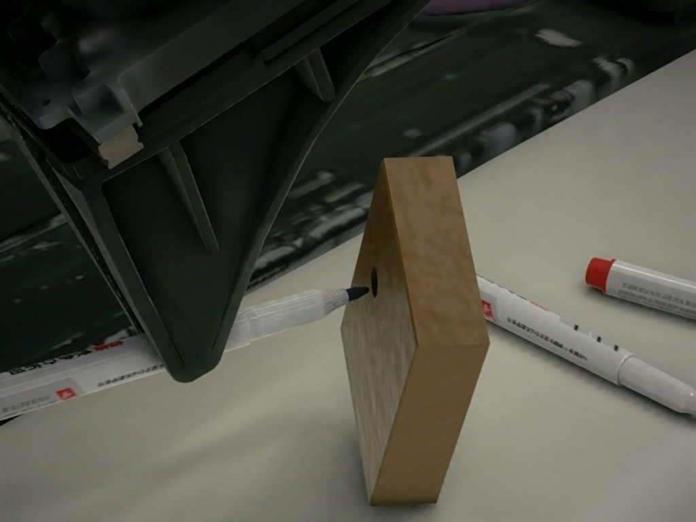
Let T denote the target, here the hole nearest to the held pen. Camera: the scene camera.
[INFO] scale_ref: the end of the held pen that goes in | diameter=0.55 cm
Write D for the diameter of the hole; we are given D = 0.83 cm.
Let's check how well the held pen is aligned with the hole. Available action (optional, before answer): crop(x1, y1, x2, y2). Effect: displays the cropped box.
crop(270, 210, 410, 350)
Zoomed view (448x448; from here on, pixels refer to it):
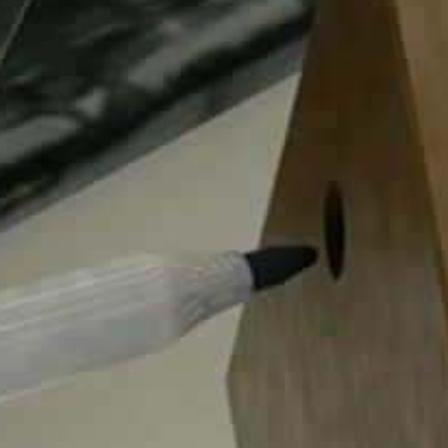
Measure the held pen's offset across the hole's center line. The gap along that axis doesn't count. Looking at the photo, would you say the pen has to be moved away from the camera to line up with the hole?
Yes
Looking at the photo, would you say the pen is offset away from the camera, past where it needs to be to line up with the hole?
No
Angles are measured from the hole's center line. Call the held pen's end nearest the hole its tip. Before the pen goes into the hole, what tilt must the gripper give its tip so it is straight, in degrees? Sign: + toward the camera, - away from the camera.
+11°
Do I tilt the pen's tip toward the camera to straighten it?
Yes.
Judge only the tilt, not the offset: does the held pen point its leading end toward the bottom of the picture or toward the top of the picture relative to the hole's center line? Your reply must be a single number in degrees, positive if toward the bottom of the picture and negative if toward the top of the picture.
-13
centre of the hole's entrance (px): [334, 229]
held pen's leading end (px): [317, 253]
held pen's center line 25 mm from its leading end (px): [38, 334]
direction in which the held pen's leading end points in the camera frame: [0.89, -0.26, 0.38]
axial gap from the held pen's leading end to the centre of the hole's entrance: 1.8 mm
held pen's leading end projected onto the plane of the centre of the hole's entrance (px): [339, 252]
